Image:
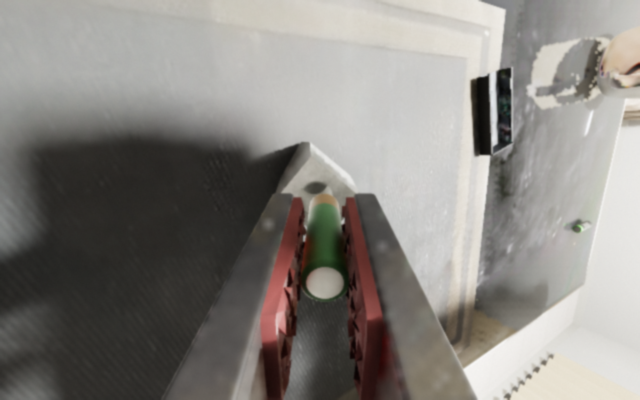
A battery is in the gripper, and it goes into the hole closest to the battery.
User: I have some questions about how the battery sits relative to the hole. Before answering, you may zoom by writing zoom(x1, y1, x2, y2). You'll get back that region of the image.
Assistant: zoom(260, 140, 400, 280)
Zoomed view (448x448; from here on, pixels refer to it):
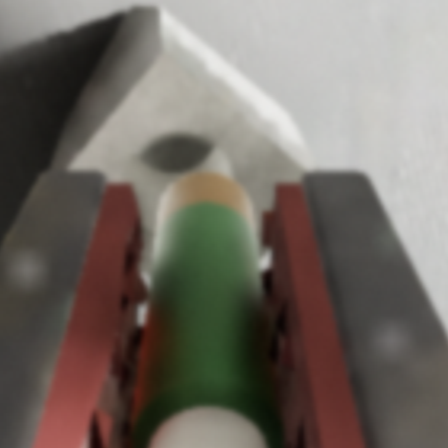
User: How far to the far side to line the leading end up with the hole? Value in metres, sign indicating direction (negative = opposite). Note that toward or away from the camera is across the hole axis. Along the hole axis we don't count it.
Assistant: 0.0018
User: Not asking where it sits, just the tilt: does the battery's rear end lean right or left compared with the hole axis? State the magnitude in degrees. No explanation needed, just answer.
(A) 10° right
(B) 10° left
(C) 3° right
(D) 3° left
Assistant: D
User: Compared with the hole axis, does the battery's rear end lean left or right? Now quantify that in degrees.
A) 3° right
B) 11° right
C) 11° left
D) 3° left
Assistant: D
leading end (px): (205, 210)
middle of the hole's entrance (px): (177, 185)
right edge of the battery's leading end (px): (250, 205)
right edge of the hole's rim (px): (233, 178)
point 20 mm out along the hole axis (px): (183, 247)
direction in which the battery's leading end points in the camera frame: [0.01, -0.34, 0.94]
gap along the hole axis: 0.0146 m
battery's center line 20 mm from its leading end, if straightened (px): (218, 289)
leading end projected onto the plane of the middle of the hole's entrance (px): (198, 169)
